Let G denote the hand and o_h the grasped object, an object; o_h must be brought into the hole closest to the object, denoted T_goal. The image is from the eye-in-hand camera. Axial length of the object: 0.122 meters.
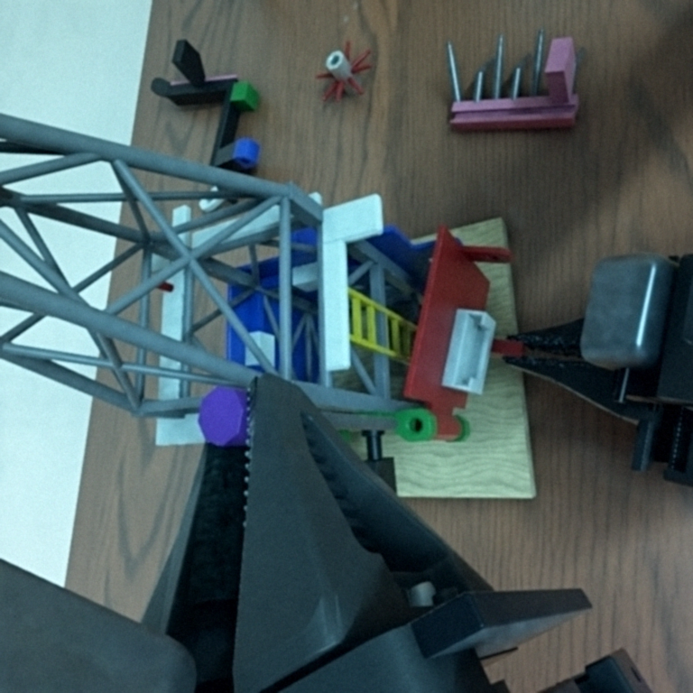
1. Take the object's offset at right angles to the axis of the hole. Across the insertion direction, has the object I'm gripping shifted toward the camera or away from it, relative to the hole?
It has shifted away from the camera.

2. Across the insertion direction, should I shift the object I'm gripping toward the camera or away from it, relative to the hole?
I should shift it toward the camera.
